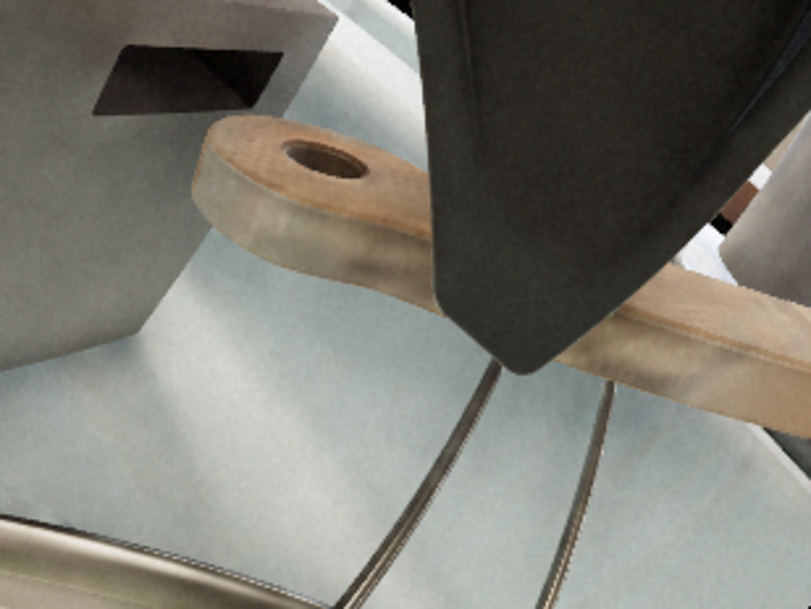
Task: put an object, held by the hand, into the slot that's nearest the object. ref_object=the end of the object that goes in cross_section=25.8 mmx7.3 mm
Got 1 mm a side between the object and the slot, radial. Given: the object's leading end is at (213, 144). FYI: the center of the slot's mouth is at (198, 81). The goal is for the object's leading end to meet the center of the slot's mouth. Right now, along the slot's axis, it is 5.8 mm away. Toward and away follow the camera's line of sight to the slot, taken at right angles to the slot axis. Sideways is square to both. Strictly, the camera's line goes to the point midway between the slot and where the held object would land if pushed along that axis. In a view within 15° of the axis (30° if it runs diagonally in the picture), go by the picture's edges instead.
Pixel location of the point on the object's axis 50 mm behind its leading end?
(626, 311)

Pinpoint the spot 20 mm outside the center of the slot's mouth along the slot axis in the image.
(314, 195)

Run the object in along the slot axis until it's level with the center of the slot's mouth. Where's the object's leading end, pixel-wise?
(184, 114)

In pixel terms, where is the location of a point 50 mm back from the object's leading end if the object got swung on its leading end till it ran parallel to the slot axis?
(532, 468)

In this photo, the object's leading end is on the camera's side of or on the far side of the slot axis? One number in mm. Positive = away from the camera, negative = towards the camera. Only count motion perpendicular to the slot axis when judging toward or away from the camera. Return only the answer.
3.0

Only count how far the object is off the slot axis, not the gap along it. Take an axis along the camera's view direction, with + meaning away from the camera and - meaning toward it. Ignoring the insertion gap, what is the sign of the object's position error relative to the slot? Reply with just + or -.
+

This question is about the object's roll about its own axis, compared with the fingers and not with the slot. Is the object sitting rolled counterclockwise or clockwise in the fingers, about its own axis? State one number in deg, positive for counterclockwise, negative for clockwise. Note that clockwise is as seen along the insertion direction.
-3

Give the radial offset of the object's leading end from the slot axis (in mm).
4.9 mm
